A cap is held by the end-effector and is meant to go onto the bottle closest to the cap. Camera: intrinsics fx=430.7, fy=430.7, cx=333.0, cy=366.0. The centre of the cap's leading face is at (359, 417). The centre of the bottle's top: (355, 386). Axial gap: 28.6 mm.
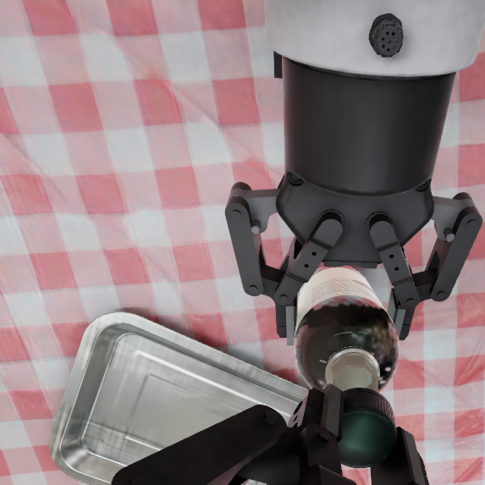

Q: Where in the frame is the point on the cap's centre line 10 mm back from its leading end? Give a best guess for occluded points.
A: (359, 430)
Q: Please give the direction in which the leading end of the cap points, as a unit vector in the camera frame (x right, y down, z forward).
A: [0.04, -0.41, 0.91]
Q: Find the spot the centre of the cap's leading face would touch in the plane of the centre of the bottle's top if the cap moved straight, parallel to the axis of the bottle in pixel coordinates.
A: (353, 389)
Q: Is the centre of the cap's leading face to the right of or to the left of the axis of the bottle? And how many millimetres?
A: left, 1 mm
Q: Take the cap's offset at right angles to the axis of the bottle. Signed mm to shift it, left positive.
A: -1 mm
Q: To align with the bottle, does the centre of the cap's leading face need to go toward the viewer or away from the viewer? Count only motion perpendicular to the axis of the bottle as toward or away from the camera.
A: toward
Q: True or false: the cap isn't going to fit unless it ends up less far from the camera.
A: True
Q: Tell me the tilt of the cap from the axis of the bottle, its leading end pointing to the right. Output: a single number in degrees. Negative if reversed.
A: 5
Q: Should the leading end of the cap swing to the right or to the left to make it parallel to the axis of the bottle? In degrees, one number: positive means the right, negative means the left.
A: -5
